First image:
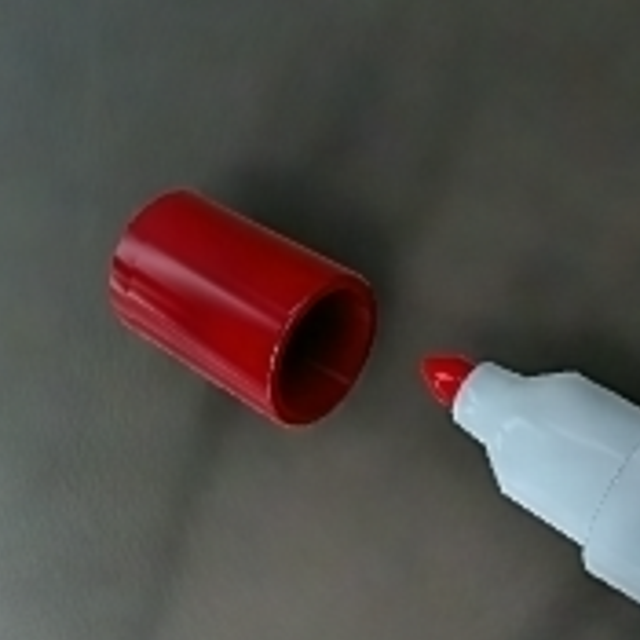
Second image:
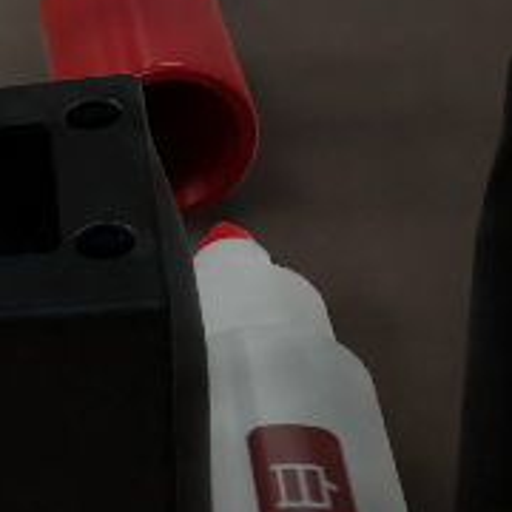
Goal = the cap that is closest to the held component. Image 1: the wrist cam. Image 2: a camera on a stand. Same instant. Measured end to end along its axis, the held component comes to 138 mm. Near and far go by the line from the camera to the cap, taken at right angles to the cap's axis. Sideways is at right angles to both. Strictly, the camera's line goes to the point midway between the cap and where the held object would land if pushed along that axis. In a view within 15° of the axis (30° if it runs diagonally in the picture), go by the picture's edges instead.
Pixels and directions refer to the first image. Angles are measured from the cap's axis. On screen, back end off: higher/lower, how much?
Lower, 4°

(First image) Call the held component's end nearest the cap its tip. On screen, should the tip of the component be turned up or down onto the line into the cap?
down
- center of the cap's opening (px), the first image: (326, 353)
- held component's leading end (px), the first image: (427, 363)
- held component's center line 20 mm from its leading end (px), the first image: (594, 465)
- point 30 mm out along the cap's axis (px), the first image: (568, 484)
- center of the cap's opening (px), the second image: (162, 147)
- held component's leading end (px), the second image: (222, 229)
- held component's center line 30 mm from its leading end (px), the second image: (264, 460)
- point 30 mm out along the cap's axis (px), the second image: (217, 352)
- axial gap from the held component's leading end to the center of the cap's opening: 11 mm
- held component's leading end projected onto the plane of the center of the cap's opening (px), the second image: (201, 159)
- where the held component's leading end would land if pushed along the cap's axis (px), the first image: (344, 319)

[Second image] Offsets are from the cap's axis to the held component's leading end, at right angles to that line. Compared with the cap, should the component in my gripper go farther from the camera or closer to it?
It should go closer to the camera.

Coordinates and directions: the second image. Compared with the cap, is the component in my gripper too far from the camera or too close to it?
It's too far from the camera.
